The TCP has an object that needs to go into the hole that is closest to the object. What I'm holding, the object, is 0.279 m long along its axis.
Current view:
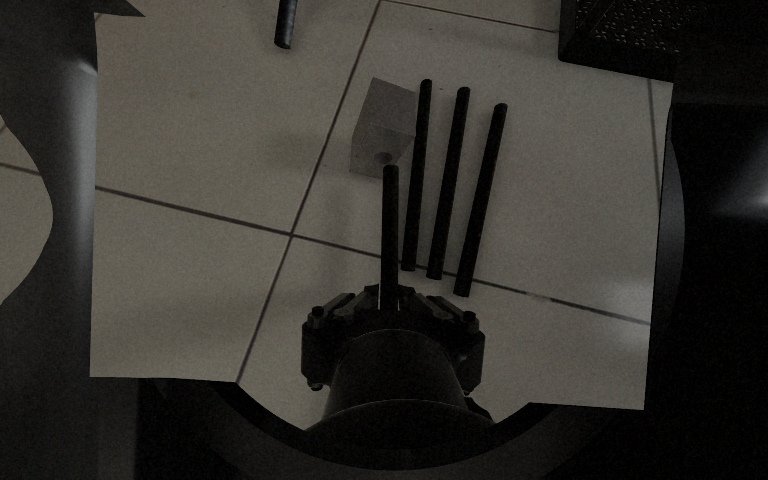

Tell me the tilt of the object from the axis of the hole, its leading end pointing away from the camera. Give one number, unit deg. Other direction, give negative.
-1
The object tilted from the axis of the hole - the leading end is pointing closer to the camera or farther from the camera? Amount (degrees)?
closer, 1°
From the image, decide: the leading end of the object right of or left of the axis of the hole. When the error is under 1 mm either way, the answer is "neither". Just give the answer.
right
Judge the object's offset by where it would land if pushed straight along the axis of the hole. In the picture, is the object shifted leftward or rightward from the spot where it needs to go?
It's shifted rightward.
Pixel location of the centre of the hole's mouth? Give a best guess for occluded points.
[383, 158]
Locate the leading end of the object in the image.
[391, 168]
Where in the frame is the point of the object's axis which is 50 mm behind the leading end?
[390, 209]
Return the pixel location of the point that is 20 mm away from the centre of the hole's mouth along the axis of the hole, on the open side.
[382, 173]
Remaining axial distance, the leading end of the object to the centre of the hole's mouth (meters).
0.014 m
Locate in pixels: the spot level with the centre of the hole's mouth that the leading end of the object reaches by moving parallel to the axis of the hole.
[391, 158]
